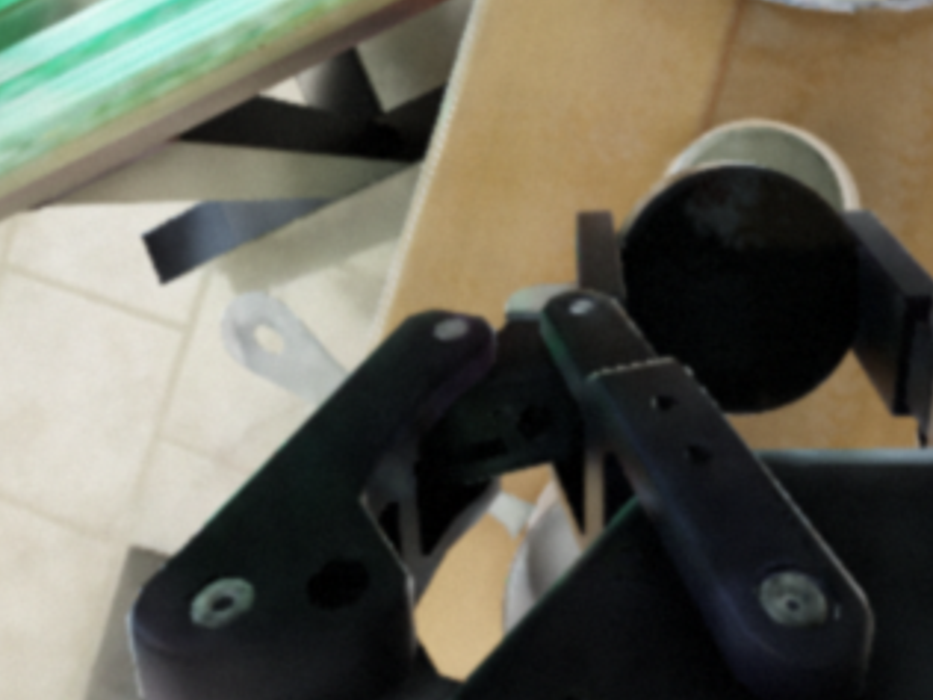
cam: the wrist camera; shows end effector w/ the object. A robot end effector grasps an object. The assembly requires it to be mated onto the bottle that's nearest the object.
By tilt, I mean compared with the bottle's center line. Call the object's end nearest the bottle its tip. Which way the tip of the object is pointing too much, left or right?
It points too much to the left.

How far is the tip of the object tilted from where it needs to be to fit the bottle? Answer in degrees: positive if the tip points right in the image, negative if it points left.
-6°

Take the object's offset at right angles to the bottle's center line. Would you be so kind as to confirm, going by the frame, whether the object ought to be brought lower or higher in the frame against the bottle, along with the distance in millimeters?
Higher, 11 mm

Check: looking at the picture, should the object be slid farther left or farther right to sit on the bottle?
Farther right
